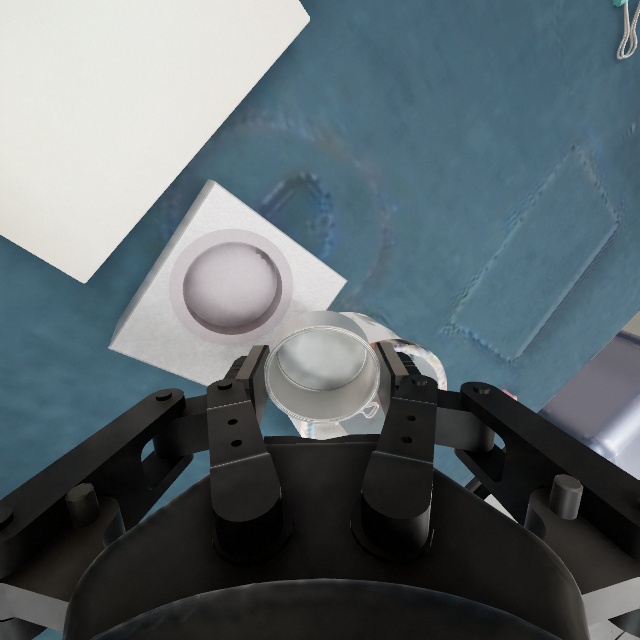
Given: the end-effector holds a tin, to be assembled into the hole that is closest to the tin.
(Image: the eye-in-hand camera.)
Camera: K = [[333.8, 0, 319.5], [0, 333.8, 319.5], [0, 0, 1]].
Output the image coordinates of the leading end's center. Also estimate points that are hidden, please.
(321, 353)

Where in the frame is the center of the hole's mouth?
(235, 290)

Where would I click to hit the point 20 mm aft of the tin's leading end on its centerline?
(322, 377)

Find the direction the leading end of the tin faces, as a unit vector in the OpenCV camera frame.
[-0.01, -0.43, 0.90]

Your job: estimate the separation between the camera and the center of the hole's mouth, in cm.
17.7 cm

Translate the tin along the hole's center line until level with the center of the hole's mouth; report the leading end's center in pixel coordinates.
(299, 325)

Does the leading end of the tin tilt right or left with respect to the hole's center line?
right

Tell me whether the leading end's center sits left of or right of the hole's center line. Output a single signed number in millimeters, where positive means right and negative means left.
34

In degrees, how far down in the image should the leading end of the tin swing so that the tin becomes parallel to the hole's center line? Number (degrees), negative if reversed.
1

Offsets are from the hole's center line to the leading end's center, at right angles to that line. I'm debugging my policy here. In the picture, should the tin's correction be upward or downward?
Upward

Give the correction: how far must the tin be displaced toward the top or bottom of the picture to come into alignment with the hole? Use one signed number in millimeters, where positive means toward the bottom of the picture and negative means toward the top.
-25 mm
